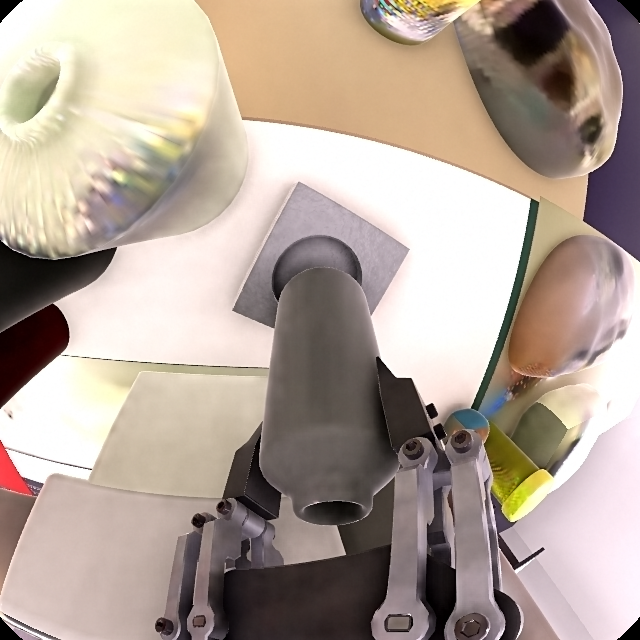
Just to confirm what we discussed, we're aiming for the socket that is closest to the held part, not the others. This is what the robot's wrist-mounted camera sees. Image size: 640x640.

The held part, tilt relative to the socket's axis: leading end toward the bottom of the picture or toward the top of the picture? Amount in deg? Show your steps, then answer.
Leading end at (322, 307)
50 mm back along its center line: (324, 349)
If it were straight, that would be at (342, 336)
The difference has a component of 12.1 px toward the bottom of the picture
At about 1.61 px/mm, that's 12.1 / 1.61 = 7.5 mm
Its back end leans asin(7.5 / 50) = 9° that way, so its leading end points toward the top of the picture
Answer: 9 deg up

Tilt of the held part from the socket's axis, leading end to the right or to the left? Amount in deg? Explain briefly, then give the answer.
Leading end at (322, 307)
50 mm back along its center line: (324, 349)
If it were straight, that would be at (342, 336)
The difference has a component of 17.3 px to the left
At about 1.74 px/mm, that's 17.3 / 1.74 = 9.9 mm
Its back end leans asin(9.9 / 50) = 11° that way, so its leading end points to the right
Answer: 11 deg right

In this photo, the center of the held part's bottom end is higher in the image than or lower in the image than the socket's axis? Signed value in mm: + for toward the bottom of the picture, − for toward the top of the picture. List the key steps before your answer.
Leading end at (322, 307), socket at (318, 281)
Gap along the axis ≈ 9.7 mm
Pushed straight in, it lands at (319, 302)
Its miss has a component of 21.4 px toward the bottom of the picture
Scale that way ≈ 1.32 px/mm
Offset = 21.4 / 1.32 = 16.2 mm
Answer: 16.2

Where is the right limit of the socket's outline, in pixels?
(362, 279)

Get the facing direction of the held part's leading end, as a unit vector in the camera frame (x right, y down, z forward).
[-0.02, -0.51, 0.86]
